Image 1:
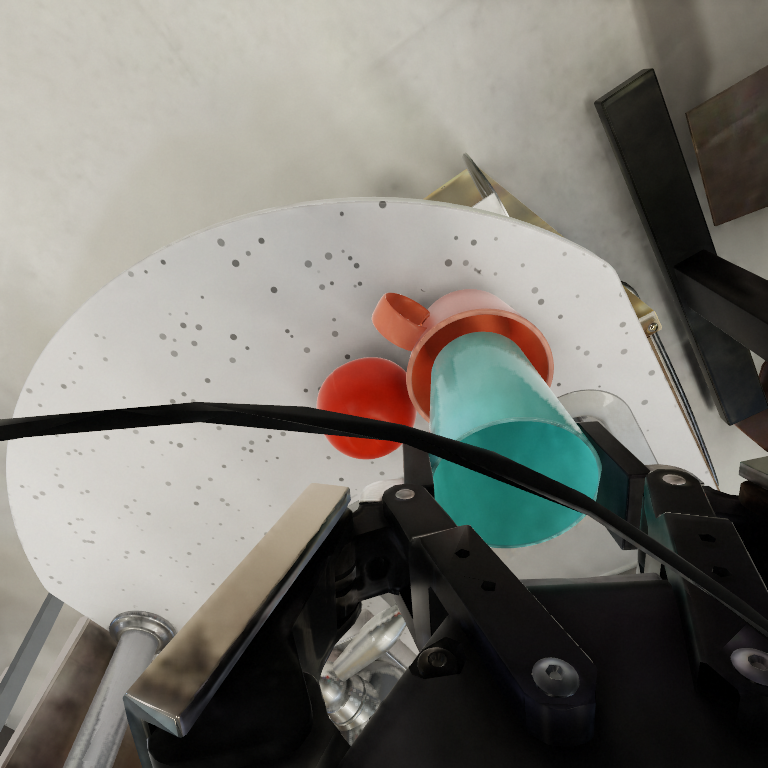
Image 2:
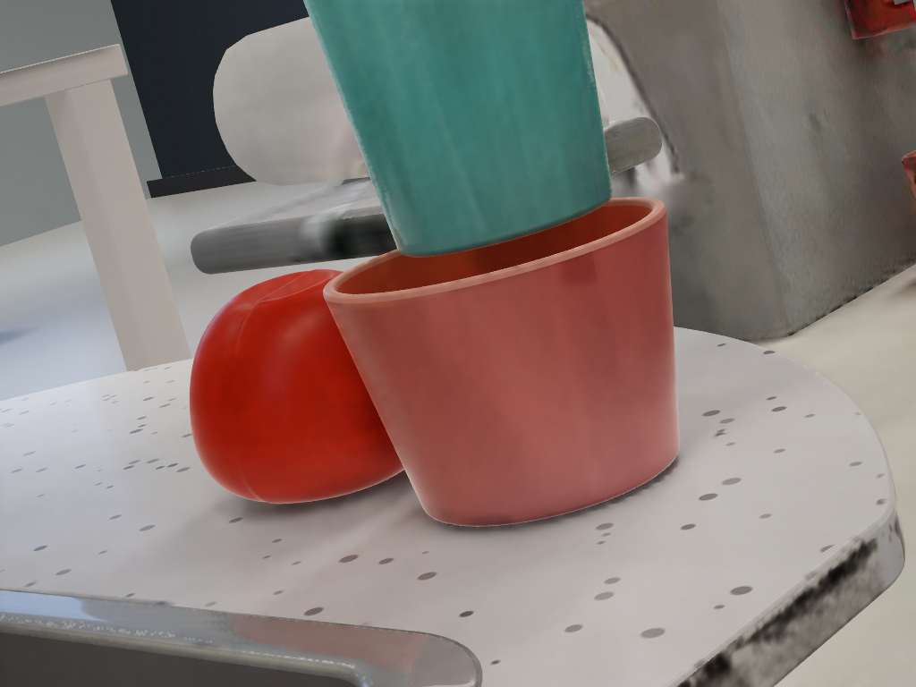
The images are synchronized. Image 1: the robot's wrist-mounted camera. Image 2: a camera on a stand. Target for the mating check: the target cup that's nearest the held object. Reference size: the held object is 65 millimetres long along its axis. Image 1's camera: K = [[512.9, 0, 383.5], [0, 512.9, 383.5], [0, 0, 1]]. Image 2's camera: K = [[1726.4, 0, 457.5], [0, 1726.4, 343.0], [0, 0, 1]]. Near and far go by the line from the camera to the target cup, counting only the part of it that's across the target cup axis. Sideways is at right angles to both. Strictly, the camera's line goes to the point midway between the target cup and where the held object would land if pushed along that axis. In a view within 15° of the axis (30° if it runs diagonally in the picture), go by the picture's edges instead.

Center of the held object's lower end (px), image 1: (478, 373)
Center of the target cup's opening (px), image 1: (479, 378)
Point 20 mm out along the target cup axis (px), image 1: (488, 405)
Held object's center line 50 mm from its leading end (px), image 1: (502, 454)
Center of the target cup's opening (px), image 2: (492, 244)
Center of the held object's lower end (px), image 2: (506, 226)
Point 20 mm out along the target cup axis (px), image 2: (462, 126)
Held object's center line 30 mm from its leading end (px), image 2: (459, 49)
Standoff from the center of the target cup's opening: 2 mm
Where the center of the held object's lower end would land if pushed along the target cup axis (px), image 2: (509, 237)
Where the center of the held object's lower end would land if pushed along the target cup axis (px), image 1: (477, 370)
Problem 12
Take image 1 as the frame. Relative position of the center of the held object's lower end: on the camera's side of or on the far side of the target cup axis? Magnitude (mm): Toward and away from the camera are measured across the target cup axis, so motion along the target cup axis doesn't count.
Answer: Camera's side, 4 mm
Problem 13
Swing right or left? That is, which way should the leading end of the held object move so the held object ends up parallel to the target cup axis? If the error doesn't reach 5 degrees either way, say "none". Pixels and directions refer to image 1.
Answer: none
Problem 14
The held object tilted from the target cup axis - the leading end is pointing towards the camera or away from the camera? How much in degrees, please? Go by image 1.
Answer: Towards, 0.6 degrees
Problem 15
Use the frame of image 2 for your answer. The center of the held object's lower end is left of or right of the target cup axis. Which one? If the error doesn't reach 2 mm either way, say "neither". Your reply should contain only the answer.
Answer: Right
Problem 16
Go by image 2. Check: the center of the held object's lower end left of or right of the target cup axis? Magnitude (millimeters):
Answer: Right, 3 mm
